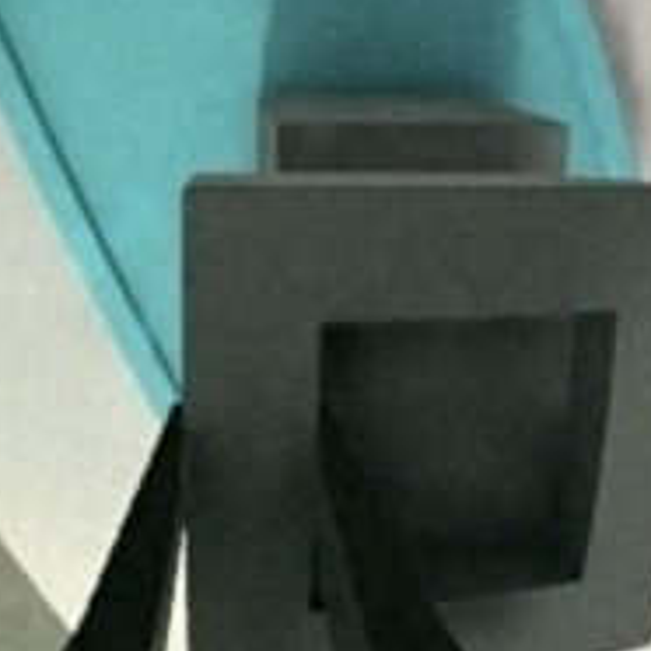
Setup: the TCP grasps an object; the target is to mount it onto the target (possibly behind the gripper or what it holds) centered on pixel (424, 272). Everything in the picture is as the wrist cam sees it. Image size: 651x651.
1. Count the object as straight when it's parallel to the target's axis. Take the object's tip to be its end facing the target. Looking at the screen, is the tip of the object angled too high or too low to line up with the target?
Too low

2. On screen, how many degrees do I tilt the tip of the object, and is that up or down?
10°, up

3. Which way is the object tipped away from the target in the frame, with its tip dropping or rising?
dropping

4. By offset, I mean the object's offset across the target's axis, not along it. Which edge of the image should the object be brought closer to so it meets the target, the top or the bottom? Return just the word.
top

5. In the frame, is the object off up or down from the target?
down

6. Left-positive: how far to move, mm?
-24.0 mm

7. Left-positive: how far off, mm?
24.0 mm

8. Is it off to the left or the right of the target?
left
